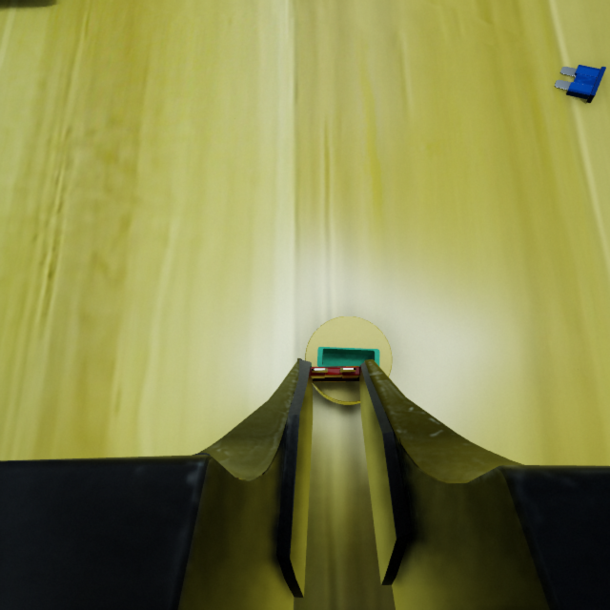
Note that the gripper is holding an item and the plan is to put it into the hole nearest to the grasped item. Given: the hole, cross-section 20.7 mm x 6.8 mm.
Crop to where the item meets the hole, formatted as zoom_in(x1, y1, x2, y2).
zoom_in(290, 300, 440, 450)
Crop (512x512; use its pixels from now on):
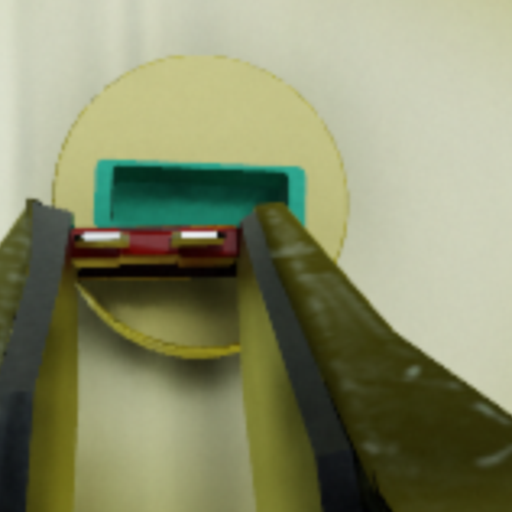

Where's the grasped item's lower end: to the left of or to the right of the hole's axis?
Left

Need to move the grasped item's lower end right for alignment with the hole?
Yes
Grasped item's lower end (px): [147, 253]
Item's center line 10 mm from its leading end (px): [148, 245]

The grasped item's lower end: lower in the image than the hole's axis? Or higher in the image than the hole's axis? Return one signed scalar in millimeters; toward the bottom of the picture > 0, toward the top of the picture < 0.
7.9
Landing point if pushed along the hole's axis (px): [147, 265]
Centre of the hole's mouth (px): [199, 197]
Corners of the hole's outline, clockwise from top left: [112, 164], [289, 171], [288, 230], [110, 222]

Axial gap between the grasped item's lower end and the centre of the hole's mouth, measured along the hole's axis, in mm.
Unclear from nearly end-on: roughly 1 to 20 mm. A side view would settle it.

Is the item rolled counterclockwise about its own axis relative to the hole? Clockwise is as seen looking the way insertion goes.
Yes
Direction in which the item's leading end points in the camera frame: [0.05, 0.25, 0.97]
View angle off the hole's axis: 9 deg
